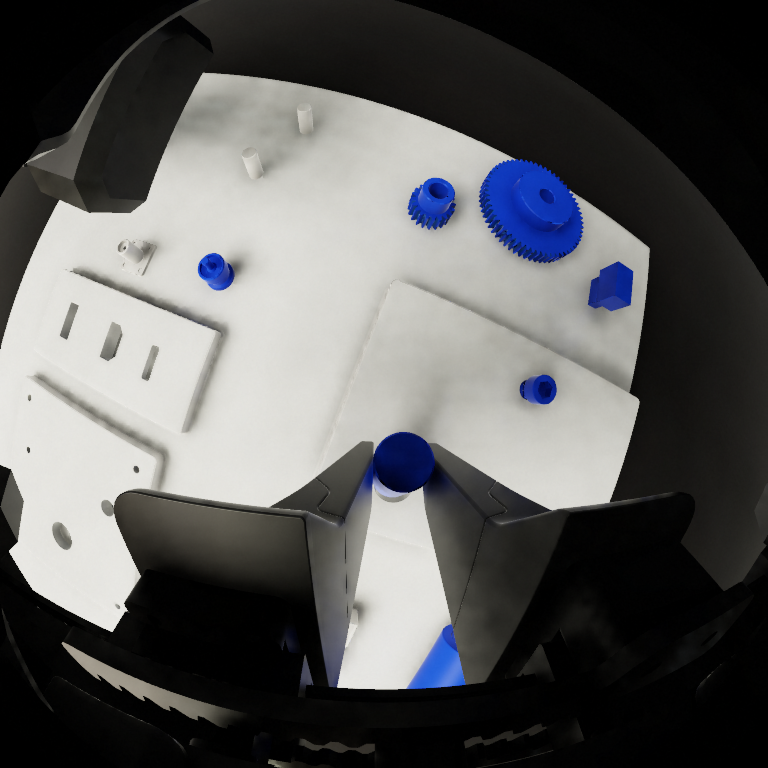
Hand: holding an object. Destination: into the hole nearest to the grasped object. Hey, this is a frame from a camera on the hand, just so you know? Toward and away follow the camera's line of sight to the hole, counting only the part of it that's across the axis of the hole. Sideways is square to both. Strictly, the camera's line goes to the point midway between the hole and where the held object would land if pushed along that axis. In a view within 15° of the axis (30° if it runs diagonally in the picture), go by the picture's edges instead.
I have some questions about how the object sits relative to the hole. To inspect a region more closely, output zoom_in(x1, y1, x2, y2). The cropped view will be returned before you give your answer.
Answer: zoom_in(290, 430, 510, 650)
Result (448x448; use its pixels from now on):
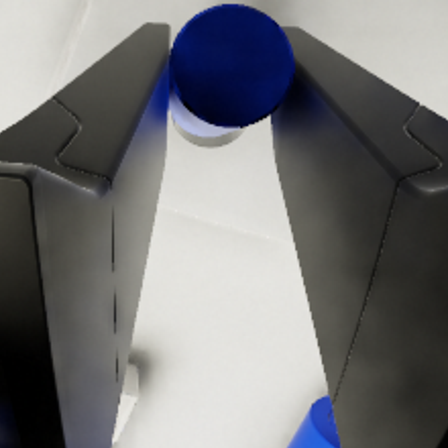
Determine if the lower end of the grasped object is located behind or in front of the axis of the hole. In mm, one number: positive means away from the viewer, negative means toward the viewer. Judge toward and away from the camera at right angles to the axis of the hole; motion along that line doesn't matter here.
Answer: -4.7
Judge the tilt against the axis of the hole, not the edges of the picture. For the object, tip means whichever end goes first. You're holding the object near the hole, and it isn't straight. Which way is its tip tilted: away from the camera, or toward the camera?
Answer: away
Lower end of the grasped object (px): (208, 96)
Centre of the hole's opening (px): (212, 108)
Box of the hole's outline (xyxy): [171, 68, 253, 147]
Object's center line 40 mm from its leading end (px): (226, 72)
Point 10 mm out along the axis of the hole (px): (220, 121)
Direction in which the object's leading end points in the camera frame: [-0.04, 0.34, 0.94]
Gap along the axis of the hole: 6.9 mm
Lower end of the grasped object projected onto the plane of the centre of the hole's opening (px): (203, 88)
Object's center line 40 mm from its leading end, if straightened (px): (247, 160)
